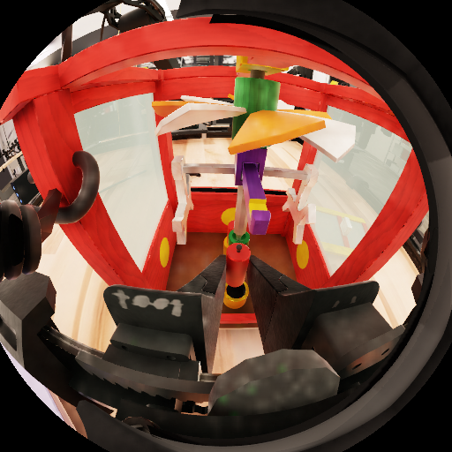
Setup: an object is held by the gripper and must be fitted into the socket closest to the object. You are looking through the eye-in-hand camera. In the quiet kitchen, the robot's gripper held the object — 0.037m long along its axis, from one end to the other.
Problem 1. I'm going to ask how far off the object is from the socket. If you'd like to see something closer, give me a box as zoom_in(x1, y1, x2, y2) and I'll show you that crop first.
zoom_in(200, 230, 300, 330)
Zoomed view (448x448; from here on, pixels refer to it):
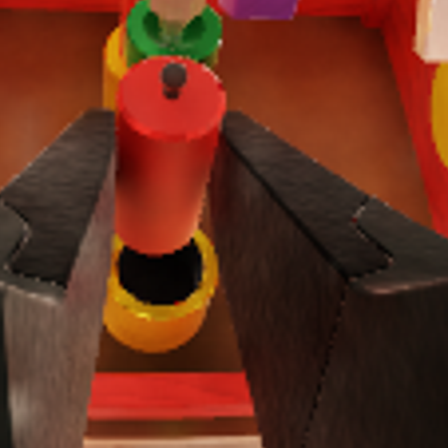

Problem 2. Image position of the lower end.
[154, 217]

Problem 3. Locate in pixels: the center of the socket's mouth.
[160, 265]

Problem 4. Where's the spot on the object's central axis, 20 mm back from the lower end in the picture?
[164, 147]

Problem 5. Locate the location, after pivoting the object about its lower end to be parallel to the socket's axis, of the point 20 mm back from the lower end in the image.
[165, 150]

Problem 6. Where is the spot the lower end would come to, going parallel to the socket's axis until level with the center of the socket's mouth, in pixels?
[148, 252]

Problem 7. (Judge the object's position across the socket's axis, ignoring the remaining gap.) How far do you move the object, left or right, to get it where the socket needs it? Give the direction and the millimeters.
2.5 mm right

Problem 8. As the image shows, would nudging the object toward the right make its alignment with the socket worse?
No

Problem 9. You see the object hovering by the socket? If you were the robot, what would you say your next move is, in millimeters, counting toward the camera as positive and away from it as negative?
+2.1 mm

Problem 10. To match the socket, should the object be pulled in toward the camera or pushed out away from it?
Pulled in
